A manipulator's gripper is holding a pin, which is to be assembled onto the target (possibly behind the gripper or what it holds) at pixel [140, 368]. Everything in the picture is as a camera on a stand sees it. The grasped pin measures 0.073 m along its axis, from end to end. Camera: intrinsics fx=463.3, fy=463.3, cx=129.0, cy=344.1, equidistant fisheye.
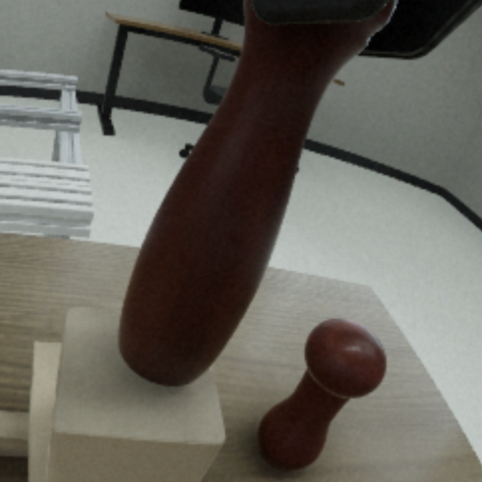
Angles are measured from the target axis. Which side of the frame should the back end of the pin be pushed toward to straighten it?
Left
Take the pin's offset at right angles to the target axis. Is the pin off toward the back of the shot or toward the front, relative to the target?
Toward the back
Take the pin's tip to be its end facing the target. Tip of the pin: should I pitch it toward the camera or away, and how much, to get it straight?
Toward, 3°
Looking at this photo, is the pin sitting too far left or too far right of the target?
It's sitting too far right.
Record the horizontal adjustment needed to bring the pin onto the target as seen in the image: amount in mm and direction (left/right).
3 mm left
